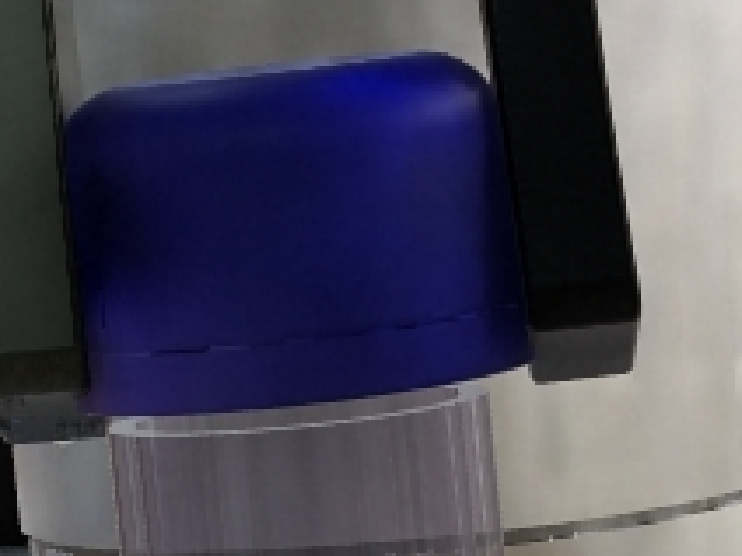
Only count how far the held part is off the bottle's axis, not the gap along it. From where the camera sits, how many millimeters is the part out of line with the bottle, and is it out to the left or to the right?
1 mm, to the right
